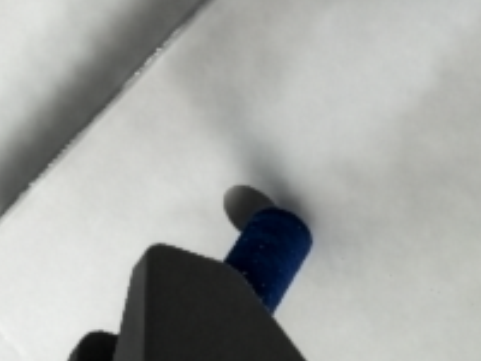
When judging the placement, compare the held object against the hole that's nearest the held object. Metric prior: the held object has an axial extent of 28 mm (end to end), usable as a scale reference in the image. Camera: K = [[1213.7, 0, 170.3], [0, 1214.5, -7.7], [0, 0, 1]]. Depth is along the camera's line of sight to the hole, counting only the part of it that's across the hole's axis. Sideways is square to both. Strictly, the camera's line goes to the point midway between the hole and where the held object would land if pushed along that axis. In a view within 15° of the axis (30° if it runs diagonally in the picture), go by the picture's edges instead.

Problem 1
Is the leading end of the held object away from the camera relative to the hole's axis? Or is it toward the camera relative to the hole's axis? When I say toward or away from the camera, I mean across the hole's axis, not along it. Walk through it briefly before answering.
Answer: Leading end at (281, 233), hole at (253, 215)
Gap along the axis ≈ 1.2 mm
Pushed straight in, it lands at (286, 227)
Its miss has a component of 12.4 px toward the camera
Scale that way ≈ 4.91 px/mm
Offset = 12.4 / 4.91 = 2.5 mm
Answer: Toward
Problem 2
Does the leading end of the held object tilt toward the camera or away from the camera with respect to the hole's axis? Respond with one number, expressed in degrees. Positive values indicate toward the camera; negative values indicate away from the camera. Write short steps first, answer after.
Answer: If it were straight, the held object would be seen about 53° from end-on
It's seen about 42° from end-on
Its tail end leans 53 - 42 = 11° toward the camera, so its leading end points away from the camera
Answer: -11
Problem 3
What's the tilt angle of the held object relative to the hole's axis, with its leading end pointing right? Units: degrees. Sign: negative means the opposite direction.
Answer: -5
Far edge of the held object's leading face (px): (265, 252)
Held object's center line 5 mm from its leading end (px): (266, 257)
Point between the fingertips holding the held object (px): (156, 313)
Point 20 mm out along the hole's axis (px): (162, 321)
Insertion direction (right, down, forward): [0.57, -0.48, 0.67]
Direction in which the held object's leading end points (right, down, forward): [0.43, -0.41, 0.81]
